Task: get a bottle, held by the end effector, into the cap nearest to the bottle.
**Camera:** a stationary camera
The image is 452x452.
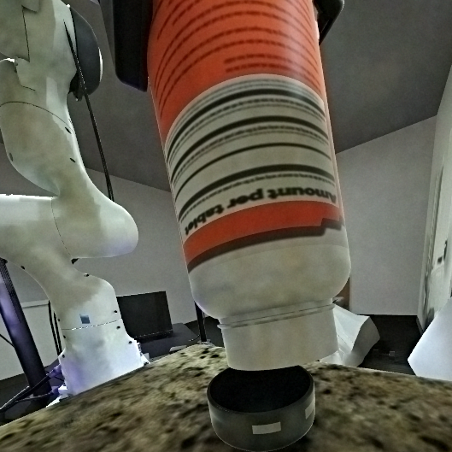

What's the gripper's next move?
Tilt the bottle's upper end 4.8° to the right and 10.9° toward the viewer, pivoting on its bottom. Shift the bottle 8.7 mm to the left and 4.4 mm away from the viewer. Then guide it straight in.
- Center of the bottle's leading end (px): [281, 353]
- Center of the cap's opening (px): [259, 380]
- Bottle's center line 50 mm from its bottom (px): [255, 203]
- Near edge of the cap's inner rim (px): [259, 412]
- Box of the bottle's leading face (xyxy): [228, 341, 338, 370]
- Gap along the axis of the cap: 12.0 mm
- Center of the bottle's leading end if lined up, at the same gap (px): [256, 350]
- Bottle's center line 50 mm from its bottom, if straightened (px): [268, 187]
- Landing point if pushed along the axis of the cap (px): [283, 384]
